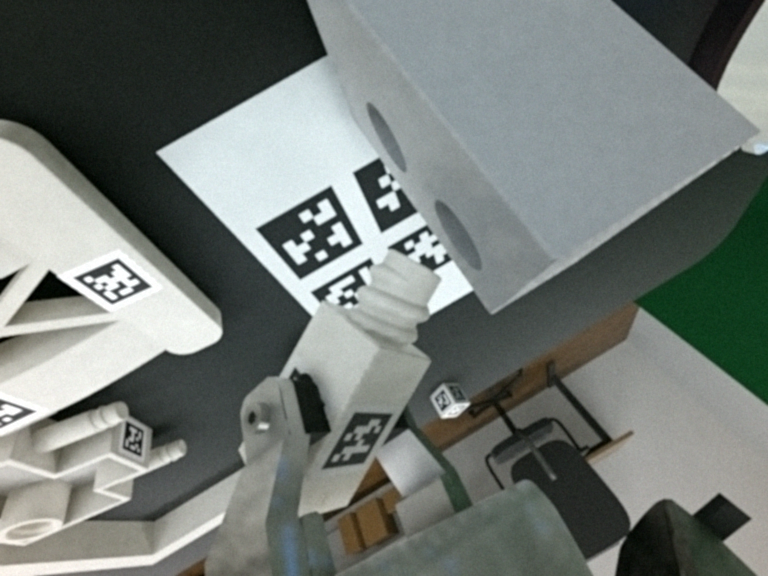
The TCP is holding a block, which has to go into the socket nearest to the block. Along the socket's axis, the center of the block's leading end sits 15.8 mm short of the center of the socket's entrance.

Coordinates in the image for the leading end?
[416, 263]

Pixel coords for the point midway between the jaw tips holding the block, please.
[331, 391]

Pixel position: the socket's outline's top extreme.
[435, 200]

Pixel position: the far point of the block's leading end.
[414, 264]

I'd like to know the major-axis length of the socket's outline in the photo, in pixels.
83 px

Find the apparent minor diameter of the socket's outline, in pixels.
19 px

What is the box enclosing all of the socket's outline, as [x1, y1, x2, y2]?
[434, 199, 482, 270]

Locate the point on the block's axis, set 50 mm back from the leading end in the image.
[341, 393]

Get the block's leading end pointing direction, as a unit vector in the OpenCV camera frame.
[0.49, -0.87, -0.05]

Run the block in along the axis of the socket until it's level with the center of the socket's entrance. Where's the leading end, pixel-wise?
[456, 237]

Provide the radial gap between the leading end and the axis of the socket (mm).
1.7 mm
